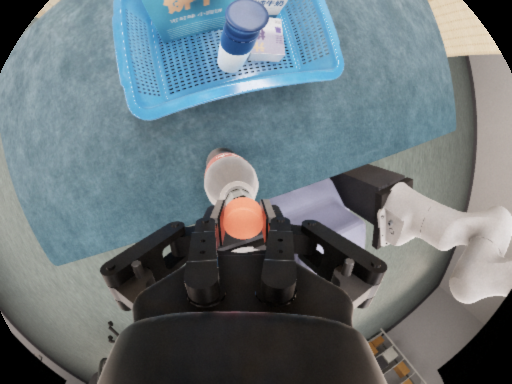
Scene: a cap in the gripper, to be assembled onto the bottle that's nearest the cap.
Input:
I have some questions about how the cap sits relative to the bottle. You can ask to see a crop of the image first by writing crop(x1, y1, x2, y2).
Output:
crop(200, 170, 300, 270)
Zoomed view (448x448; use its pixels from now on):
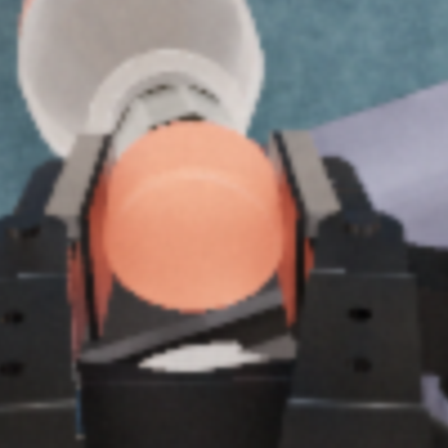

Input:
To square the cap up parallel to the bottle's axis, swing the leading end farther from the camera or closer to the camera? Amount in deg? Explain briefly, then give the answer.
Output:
Leading end at [193, 188]
10 mm back along its center line: [193, 223]
If it were straight, that would be at [203, 213]
The difference has a component of 7.4 px farther from the camera
At about 5.33 px/mm, that's 7.4 / 5.33 = 1.4 mm
Its back end leans asin(1.4 / 10) = 8° that way, so its leading end points closer to the camera
So: 8 degrees farther

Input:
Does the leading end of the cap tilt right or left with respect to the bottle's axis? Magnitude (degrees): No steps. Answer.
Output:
12 degrees right

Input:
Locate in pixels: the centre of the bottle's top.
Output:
[185, 168]

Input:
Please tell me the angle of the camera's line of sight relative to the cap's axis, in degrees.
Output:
36

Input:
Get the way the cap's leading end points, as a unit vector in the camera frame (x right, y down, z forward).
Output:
[-0.07, -0.50, 0.86]

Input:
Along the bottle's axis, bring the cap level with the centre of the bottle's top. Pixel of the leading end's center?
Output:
[188, 177]
